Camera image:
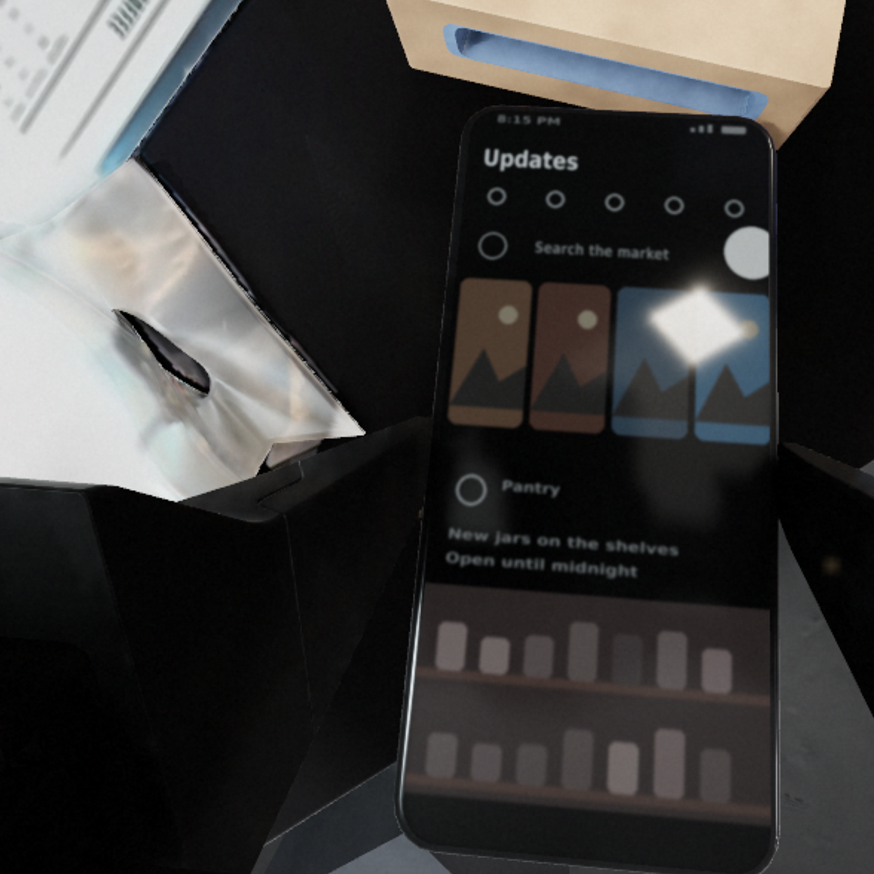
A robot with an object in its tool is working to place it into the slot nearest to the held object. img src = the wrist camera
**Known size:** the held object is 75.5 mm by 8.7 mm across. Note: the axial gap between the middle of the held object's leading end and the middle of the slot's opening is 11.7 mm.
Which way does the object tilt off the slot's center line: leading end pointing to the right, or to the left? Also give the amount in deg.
10° left
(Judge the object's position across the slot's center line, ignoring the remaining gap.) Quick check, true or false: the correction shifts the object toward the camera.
False
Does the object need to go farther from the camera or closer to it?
Farther from the camera, by 1.5 mm.
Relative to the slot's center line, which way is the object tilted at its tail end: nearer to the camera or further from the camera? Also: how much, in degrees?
1° nearer
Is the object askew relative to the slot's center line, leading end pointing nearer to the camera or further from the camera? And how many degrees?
1° further
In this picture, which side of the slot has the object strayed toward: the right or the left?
It has strayed toward the right.
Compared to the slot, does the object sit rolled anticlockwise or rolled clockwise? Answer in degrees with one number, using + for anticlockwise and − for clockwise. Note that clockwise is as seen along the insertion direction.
2
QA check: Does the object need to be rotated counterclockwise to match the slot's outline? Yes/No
No
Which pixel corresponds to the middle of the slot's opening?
(602, 74)
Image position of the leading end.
(617, 117)
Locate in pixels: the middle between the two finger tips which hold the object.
(593, 452)
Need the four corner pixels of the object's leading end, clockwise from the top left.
(481, 100), (759, 112), (746, 133), (485, 121)
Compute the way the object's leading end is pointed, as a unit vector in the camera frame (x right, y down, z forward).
[0.07, -0.99, 0.16]
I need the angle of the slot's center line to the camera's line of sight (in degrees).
51
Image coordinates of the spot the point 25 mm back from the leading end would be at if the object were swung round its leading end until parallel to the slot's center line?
(594, 210)
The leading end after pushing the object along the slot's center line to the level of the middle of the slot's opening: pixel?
(627, 75)
